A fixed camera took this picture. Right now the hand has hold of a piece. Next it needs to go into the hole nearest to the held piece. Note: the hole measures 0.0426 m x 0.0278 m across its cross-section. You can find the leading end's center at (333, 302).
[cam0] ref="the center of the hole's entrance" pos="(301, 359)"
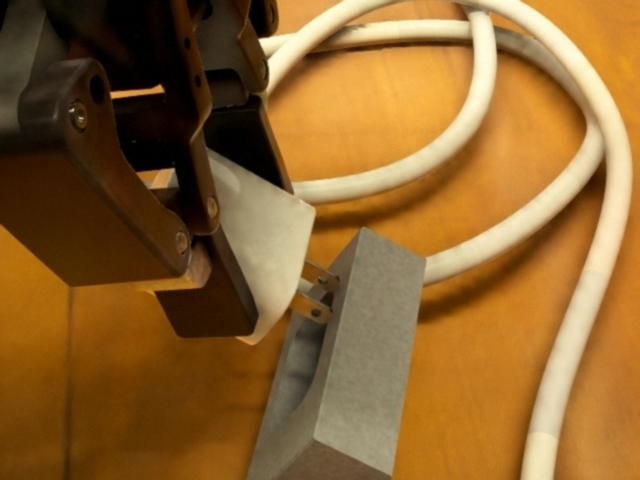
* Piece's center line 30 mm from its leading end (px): (240, 251)
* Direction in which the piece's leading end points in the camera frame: [0.85, 0.47, 0.25]
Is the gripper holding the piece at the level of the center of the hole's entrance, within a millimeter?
Yes
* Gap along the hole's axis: 0 mm
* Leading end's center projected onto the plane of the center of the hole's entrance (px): (334, 302)
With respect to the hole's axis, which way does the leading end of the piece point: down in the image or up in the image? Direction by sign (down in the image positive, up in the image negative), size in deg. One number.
+1
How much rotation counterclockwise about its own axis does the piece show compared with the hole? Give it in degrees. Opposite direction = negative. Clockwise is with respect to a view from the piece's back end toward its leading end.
+1
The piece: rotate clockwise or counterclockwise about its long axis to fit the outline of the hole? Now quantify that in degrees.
Clockwise, 1°
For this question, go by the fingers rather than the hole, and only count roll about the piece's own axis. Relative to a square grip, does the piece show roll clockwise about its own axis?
No
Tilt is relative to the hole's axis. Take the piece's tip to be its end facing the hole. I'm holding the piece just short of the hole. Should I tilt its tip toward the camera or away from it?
Toward the camera.
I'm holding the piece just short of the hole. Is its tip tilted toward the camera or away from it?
Away from the camera.
